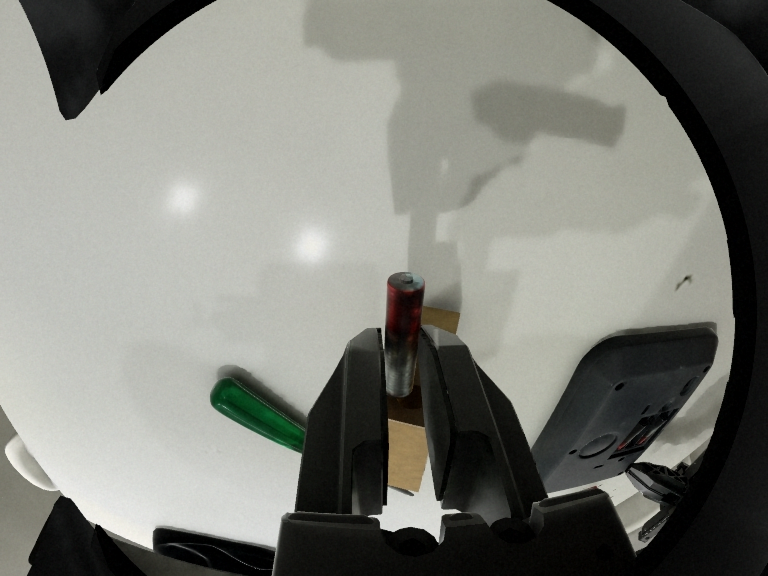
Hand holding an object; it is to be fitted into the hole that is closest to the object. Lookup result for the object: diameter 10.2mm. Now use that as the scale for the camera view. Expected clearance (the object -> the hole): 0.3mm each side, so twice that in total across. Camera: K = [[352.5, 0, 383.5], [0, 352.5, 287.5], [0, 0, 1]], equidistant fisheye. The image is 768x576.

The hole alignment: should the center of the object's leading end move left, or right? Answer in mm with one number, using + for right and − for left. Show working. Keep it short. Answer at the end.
Leading end at (397, 388), hole at (412, 396)
Gap along the axis ≈ 1.3 mm
Pushed straight in, it lands at (397, 390)
Its miss has a component of 15.6 px left
Scale that way ≈ 2.93 px/mm
Offset = 15.6 / 2.93 = 5.3 mm
Answer: +5.3

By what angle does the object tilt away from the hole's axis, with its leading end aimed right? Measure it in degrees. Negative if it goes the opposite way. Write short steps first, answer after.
Leading end at (397, 388)
30 mm back along its center line: (403, 319)
If it were straight, that would be at (401, 320)
The difference has a component of 1.3 px right
At about 3.5 px/mm, that's 1.3 / 3.5 = 0.4 mm
Its back end leans asin(0.4 / 30) = 1° that way, so its leading end points left
Answer: -1

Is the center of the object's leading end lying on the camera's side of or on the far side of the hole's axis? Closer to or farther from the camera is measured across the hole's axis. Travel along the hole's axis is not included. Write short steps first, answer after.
Leading end at (397, 388), hole at (412, 396)
Gap along the axis ≈ 1.3 mm
Pushed straight in, it lands at (397, 390)
Its miss has a component of 4.5 px away from the camera
Scale that way ≈ 2.24 px/mm
Offset = 4.5 / 2.24 = 2.0 mm
Answer: far side

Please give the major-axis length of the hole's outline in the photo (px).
32 px

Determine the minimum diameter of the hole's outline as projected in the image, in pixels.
25 px

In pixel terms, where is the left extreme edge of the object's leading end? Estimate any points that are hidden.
(382, 386)

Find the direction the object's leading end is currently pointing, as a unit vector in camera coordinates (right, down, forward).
[-0.03, 0.84, 0.55]

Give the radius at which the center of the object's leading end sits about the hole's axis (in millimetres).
5.7 mm
